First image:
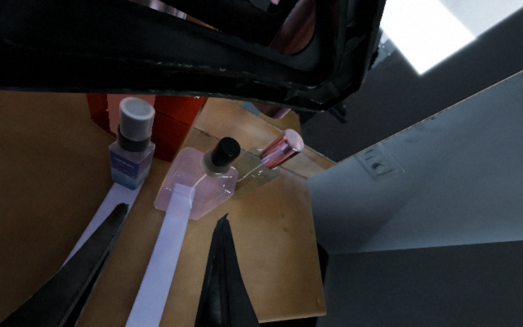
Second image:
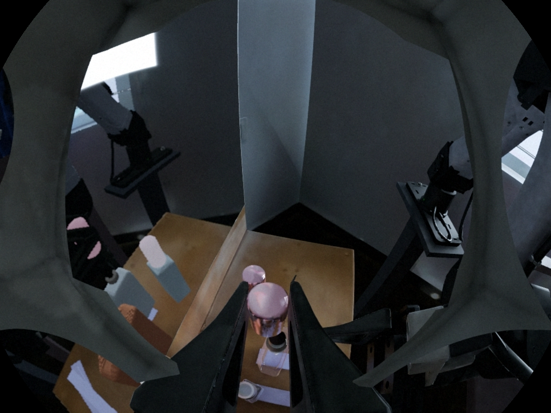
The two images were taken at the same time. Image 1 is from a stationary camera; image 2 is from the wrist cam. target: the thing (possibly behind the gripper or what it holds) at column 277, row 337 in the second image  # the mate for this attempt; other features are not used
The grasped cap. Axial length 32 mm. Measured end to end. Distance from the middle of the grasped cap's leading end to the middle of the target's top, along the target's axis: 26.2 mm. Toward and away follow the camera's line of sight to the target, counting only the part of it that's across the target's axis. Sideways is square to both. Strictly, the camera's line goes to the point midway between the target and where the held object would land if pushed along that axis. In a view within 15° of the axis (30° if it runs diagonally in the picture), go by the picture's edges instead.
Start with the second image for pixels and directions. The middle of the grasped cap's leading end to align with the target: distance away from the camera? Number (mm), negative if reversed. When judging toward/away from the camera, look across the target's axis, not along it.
-2
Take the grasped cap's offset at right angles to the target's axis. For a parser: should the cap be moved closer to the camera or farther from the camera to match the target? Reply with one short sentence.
It should be moved closer to the camera.
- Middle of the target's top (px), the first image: (230, 146)
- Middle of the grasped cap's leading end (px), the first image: (265, 98)
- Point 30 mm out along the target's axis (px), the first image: (270, 101)
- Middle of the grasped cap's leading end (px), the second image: (268, 321)
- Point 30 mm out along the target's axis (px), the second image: (279, 322)
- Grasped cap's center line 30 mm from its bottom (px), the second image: (268, 299)
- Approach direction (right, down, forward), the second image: [-0.03, 0.78, 0.63]
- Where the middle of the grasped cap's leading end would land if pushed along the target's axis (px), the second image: (268, 334)
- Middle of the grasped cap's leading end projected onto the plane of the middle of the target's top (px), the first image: (233, 136)
